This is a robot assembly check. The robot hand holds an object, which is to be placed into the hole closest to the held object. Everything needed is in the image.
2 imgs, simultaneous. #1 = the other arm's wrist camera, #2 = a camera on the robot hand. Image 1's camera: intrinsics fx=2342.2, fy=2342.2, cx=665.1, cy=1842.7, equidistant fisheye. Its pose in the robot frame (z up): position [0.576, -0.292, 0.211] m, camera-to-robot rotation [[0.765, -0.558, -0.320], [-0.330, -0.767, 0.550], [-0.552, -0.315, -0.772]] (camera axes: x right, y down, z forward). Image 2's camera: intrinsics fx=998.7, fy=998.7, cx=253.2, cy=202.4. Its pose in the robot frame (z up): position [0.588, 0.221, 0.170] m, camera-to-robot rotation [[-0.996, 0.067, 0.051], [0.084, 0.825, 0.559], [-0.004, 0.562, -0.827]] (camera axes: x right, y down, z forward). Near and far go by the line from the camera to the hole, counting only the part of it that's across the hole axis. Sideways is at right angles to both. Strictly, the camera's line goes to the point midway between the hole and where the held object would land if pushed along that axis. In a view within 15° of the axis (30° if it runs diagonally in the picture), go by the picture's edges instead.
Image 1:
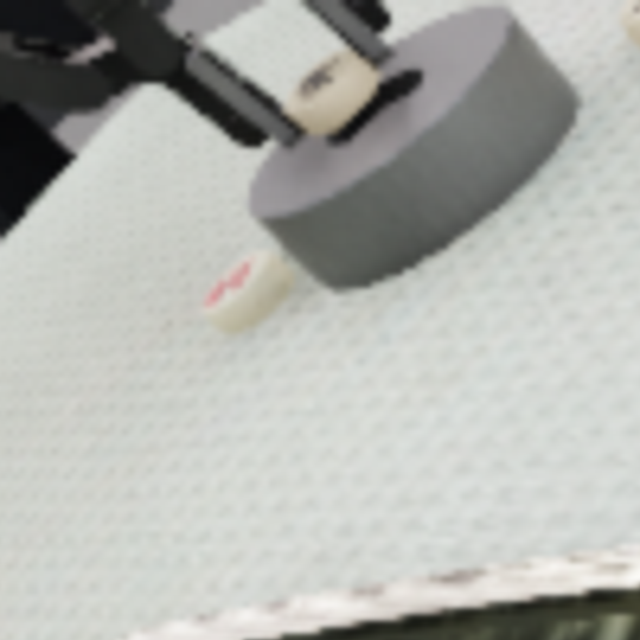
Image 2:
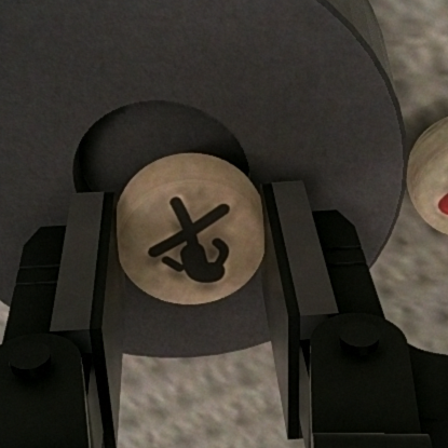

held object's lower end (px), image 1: (347,104)
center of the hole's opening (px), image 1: (375,107)
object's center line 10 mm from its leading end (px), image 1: (319,80)
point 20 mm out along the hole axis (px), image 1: (324,53)
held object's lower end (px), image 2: (189,212)
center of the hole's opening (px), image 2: (161,178)
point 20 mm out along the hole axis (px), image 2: (151,250)
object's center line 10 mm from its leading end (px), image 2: (191,245)
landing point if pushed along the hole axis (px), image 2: (191,198)
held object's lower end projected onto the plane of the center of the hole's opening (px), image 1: (357,115)

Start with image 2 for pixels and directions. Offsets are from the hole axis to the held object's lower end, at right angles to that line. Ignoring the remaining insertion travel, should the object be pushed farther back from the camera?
No.

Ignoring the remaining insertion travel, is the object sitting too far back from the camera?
Yes.

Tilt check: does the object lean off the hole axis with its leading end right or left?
left

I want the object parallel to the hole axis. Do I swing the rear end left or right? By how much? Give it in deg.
5° left

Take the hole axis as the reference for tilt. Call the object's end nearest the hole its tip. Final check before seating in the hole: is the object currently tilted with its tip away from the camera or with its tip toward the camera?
It is tilted with its tip 3° away from the camera.

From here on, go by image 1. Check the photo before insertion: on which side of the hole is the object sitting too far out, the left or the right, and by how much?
The left, 4.7 mm

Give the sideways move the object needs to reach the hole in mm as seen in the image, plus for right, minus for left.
+4.7 mm
